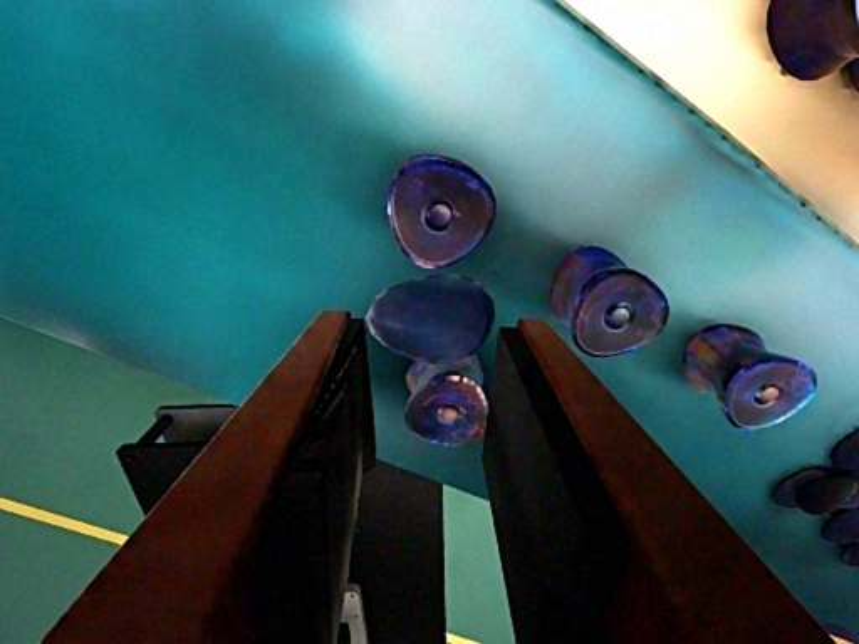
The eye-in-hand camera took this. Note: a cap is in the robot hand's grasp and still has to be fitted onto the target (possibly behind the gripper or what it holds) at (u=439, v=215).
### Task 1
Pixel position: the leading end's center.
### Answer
[433, 320]
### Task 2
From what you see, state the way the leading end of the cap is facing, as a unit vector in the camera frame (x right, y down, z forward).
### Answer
[0.00, -0.73, 0.69]
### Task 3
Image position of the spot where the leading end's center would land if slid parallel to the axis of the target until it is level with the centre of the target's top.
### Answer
[431, 266]
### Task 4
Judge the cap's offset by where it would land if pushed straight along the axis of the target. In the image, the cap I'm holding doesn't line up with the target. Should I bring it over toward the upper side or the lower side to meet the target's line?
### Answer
upper
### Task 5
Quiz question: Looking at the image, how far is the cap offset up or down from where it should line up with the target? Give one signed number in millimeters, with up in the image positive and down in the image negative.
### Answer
-11.2 mm
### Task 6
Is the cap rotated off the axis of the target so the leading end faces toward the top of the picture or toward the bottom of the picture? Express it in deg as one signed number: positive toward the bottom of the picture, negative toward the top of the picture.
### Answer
-22
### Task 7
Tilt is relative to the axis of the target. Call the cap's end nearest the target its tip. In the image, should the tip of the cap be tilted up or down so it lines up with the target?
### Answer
down
